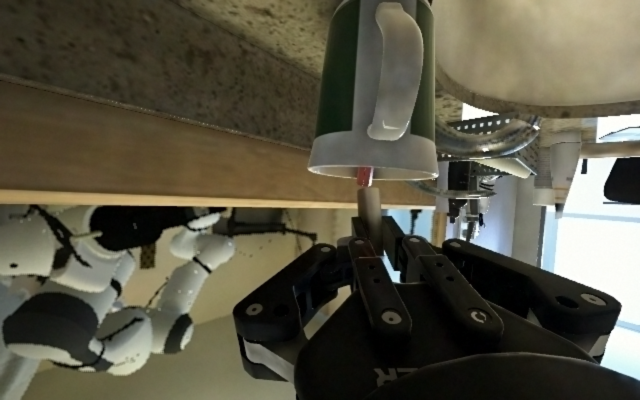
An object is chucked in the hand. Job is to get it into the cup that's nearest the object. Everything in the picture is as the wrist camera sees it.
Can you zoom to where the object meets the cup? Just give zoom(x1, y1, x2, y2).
zoom(260, 60, 470, 270)
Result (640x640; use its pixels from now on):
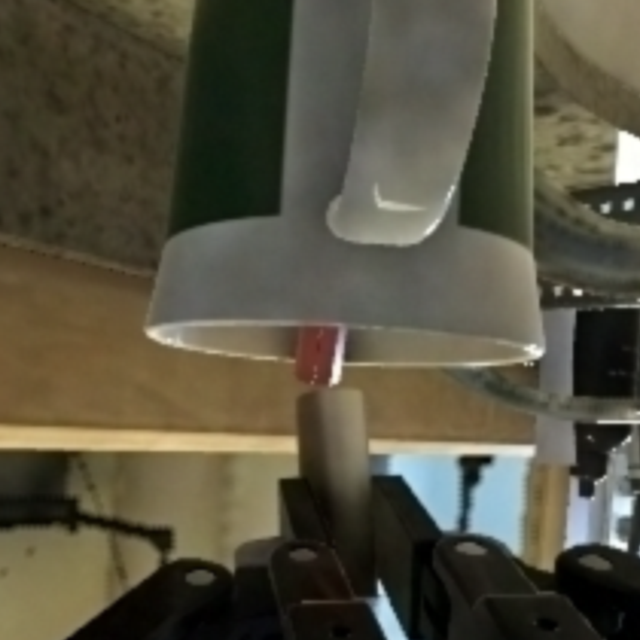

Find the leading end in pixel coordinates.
[329, 394]

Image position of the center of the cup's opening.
[333, 347]

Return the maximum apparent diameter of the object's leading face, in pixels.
71

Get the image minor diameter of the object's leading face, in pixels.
14

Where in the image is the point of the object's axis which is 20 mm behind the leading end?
[335, 476]

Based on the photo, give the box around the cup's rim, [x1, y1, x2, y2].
[156, 323, 529, 364]

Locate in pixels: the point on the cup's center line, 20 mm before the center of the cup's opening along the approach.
[327, 429]

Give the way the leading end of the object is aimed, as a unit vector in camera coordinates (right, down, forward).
[-0.04, -0.98, 0.17]

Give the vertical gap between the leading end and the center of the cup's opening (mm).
11.4

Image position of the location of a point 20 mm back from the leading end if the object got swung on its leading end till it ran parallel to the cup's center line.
[323, 476]

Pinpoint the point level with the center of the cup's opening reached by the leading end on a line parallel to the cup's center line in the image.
[332, 347]

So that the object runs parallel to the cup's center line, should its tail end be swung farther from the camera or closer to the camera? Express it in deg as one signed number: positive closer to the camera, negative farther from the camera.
-10

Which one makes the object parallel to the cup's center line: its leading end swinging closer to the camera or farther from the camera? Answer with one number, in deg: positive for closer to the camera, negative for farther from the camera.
10

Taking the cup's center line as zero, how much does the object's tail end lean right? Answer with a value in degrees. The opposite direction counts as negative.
8

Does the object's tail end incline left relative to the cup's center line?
No

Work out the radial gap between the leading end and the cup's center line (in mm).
0.3
